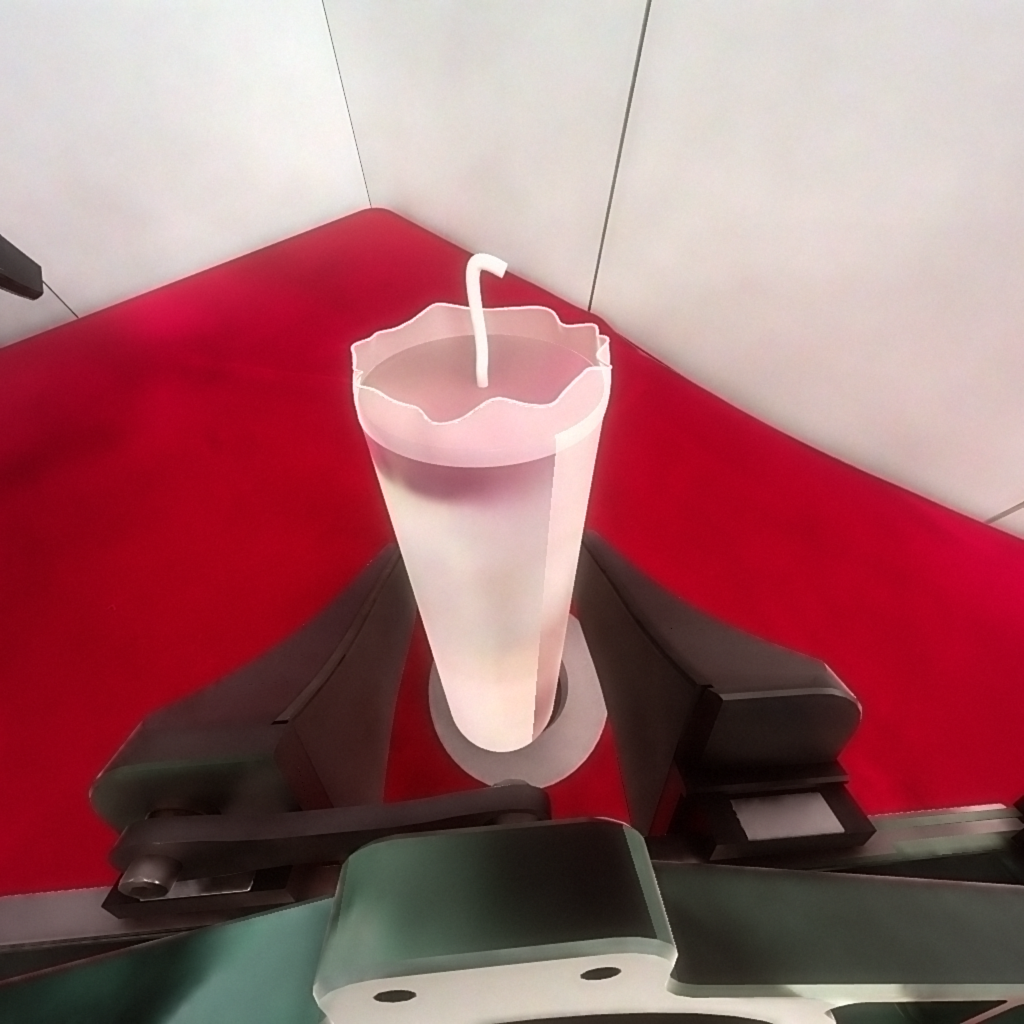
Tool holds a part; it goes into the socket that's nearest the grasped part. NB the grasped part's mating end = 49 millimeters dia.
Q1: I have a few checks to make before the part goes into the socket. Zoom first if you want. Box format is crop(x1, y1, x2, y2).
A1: crop(170, 310, 780, 920)
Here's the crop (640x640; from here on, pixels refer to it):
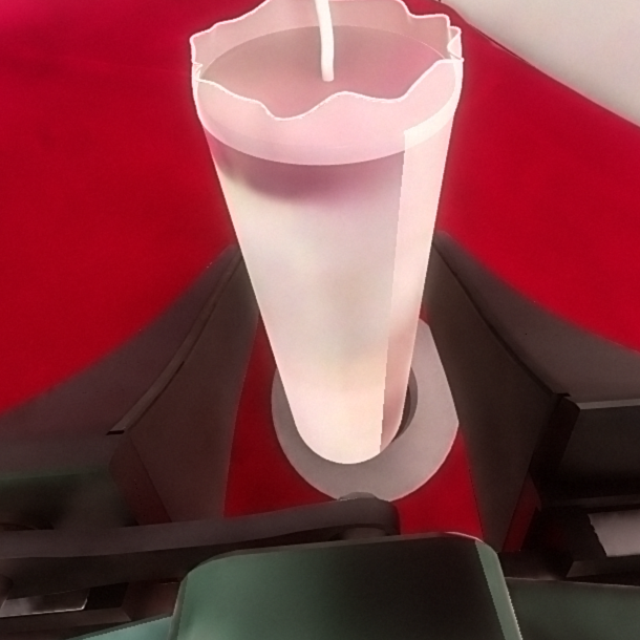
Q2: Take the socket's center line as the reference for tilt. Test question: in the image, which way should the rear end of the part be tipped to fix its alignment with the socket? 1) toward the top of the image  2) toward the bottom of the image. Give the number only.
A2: 2
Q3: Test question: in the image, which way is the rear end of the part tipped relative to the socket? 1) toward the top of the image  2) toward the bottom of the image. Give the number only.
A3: 1
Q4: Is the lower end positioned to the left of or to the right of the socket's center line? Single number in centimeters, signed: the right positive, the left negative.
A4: -0.87
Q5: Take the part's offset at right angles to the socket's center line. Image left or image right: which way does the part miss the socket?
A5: Image left
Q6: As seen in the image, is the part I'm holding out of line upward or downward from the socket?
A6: downward
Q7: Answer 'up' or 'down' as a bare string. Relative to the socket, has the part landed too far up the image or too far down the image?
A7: down
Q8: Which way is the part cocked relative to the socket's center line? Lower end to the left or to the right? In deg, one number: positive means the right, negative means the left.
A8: 1.4
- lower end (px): (347, 403)
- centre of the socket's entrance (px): (366, 389)
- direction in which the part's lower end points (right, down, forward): [0.00, 0.72, 0.70]
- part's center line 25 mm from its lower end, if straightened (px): (347, 395)
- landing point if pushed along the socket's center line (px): (348, 406)
